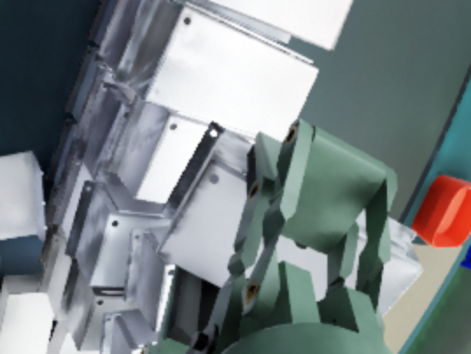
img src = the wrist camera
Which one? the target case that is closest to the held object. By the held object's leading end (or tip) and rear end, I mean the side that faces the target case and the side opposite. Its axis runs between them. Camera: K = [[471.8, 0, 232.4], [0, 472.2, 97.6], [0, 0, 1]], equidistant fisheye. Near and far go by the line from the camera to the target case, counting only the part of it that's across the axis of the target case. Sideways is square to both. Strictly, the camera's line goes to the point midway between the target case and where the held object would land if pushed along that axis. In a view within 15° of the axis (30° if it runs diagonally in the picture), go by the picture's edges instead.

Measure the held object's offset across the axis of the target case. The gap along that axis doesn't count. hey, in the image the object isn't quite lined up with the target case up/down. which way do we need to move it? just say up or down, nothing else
down

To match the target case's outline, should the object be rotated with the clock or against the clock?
against

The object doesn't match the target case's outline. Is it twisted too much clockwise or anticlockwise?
clockwise

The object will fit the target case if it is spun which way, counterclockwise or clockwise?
counterclockwise

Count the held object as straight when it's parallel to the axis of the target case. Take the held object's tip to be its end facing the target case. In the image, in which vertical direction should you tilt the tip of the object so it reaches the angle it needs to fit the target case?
Down

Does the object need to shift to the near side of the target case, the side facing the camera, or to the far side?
far

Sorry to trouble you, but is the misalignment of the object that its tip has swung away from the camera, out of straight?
Yes
